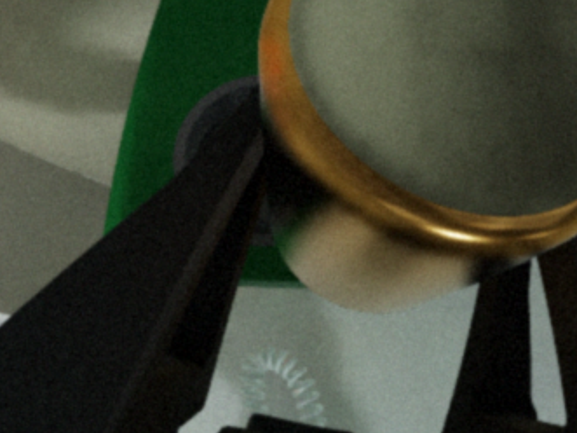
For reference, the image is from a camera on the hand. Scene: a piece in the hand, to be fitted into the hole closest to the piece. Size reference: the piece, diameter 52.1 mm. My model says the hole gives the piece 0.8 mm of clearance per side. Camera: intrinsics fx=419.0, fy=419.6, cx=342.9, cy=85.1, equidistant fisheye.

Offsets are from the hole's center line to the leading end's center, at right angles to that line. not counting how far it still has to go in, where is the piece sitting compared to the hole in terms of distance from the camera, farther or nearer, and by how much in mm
nearer, 22.2 mm
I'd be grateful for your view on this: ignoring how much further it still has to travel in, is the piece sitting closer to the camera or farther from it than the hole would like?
closer
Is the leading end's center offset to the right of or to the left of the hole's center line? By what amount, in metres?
0.0327 m right
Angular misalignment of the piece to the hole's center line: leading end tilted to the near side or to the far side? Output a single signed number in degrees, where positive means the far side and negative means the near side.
1
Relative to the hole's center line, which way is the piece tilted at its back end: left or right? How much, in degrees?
1 degree left
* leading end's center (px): (379, 203)
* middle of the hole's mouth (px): (265, 152)
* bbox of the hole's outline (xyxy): [184, 83, 347, 233]
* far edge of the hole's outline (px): (279, 84)
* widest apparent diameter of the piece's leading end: 216 px
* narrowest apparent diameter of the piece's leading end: 203 px
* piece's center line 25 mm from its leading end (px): (403, 163)
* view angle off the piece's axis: 20 degrees
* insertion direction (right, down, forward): [-0.11, 0.55, 0.83]
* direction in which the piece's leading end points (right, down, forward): [-0.10, 0.54, 0.84]
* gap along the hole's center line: 0.0311 m
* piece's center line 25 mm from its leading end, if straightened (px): (405, 162)
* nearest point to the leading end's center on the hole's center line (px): (259, 103)
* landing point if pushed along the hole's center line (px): (359, 233)
